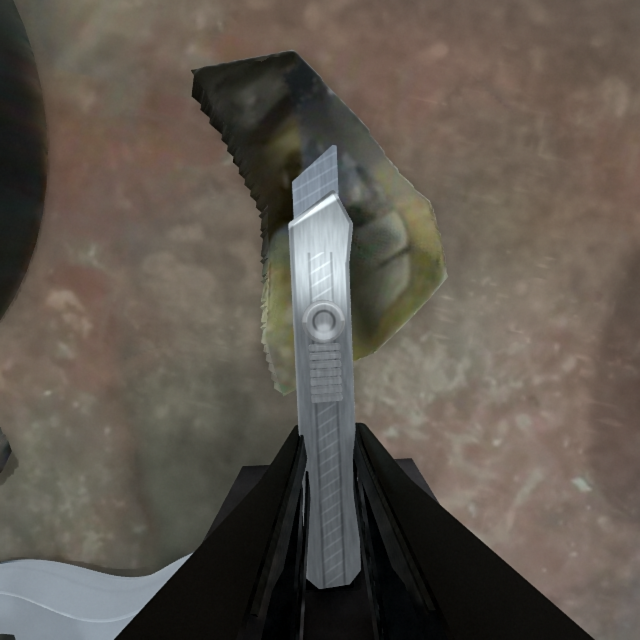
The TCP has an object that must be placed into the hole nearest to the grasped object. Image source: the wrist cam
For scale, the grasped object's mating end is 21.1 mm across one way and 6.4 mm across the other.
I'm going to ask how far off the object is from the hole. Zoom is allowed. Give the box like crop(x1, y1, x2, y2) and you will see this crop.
crop(180, 370, 450, 640)
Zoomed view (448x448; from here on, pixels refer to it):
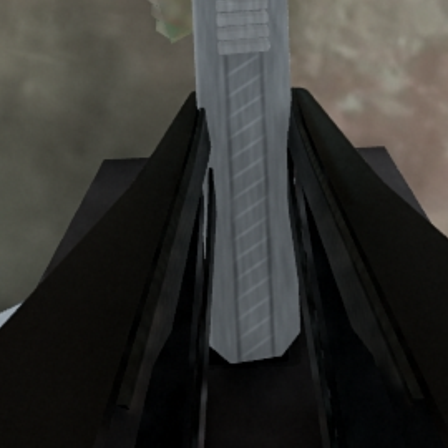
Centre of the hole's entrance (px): [242, 344]
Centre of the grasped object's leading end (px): [254, 347]
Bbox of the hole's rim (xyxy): [193, 325, 291, 365]
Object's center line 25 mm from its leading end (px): [250, 243]
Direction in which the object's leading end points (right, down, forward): [0.04, 1.00, 0.04]
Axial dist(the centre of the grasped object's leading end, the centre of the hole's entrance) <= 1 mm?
Yes
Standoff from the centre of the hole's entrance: 0.6 mm
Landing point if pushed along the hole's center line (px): [254, 349]
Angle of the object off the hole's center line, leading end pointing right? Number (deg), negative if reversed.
-1
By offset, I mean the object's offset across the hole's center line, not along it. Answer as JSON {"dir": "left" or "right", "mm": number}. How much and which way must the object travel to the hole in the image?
{"dir": "left", "mm": 2.9}
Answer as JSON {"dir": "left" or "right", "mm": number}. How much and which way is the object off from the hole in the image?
{"dir": "right", "mm": 2.9}
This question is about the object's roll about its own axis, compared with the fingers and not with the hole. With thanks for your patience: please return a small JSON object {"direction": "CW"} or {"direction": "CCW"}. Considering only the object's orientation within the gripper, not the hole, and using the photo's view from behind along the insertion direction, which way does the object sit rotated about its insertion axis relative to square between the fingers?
{"direction": "CCW"}
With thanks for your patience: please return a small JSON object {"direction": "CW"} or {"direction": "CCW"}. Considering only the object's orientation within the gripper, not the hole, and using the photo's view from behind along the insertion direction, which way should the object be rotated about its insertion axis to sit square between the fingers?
{"direction": "CW"}
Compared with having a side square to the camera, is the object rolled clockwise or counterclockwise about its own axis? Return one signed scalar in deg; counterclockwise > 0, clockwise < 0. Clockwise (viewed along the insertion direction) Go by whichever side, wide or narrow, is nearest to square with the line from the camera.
6
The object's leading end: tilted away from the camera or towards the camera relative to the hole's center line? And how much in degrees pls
1° away
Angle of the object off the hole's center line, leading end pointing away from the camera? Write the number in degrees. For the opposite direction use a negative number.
1
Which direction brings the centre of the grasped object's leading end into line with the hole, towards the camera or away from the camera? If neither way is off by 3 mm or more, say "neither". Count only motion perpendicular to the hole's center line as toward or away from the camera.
neither
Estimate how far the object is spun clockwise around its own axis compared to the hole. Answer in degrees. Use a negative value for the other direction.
-6
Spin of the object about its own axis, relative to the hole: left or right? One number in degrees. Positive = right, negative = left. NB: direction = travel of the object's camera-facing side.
6
